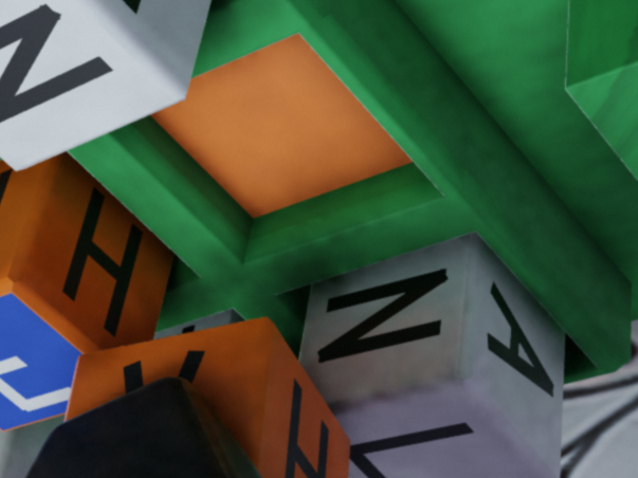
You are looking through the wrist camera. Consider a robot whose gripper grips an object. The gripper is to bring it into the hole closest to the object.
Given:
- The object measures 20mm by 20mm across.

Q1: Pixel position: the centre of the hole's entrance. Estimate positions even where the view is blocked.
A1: (268, 158)

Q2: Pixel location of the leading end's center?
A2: (215, 393)

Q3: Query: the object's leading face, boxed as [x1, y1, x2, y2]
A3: [73, 307, 354, 469]

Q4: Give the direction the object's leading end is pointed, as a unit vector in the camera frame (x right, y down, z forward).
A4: [0.14, -0.69, 0.71]

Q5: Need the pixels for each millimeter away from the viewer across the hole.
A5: 7.0

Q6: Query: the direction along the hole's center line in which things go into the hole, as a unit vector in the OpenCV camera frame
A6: [0.20, -0.72, 0.66]

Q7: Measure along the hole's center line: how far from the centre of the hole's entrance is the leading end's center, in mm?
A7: 17.7 mm

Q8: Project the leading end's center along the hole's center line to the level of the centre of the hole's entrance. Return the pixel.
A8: (246, 248)

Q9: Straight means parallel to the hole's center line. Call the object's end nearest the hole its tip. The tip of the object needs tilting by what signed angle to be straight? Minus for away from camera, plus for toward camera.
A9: +3.6°

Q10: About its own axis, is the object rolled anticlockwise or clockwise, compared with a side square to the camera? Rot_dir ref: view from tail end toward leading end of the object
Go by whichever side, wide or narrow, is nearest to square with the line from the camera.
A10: anticlockwise

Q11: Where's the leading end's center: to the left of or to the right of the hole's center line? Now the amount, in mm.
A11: left, 0.3 mm

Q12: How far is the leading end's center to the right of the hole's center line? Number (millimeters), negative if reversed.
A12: -0.3

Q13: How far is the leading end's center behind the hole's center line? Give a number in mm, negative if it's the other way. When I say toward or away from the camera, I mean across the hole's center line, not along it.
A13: 14.1

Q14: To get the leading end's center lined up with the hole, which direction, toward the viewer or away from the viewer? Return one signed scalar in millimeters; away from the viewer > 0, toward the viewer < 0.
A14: -14.1

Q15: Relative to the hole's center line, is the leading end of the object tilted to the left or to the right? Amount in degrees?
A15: left, 3.3°

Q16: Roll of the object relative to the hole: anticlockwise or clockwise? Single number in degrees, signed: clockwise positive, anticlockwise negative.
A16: 12.0

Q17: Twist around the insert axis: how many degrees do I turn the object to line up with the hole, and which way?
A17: 12.0°, counterclockwise
